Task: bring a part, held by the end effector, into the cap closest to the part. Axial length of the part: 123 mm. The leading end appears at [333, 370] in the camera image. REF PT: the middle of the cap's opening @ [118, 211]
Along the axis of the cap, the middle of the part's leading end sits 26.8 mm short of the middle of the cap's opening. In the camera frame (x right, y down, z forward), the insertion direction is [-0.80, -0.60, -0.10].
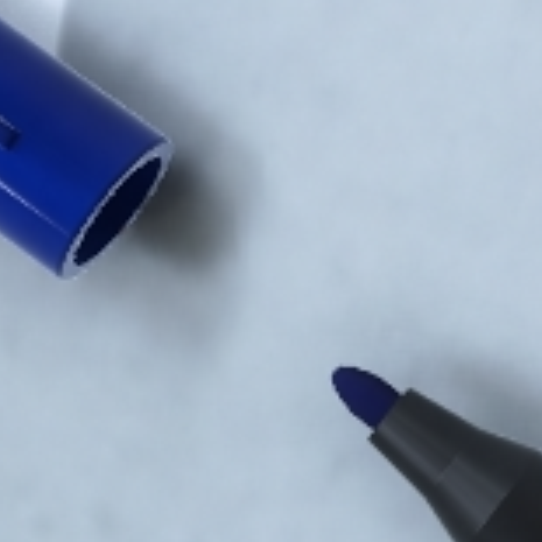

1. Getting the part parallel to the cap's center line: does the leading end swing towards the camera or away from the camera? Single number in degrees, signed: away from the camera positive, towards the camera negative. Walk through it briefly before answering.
If it were straight, the part would be seen about 88° from end-on
It's seen about 84° from end-on
Its tail end leans 88 - 84 = 4° towards the camera, so its leading end points away from the camera
=> -4
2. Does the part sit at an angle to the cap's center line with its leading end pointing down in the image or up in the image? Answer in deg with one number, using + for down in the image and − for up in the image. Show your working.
Leading end at [333, 370]
20 mm back along its center line: [491, 493]
If it were straight, that would be at [494, 487]
The difference has a component of 7.0 px down in the image
At about 10.0 px/mm, that's 7.0 / 10.0 = 0.7 mm
Its tail end leans asin(0.7 / 20) = 2° that way, so its leading end points up in the image
=> -2
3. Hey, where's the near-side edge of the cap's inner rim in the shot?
[105, 201]
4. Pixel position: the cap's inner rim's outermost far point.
[129, 219]
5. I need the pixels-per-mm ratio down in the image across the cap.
10.0
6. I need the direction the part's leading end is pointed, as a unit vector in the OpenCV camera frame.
[-0.78, -0.62, -0.03]
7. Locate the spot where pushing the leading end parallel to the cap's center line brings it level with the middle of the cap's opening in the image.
[110, 207]
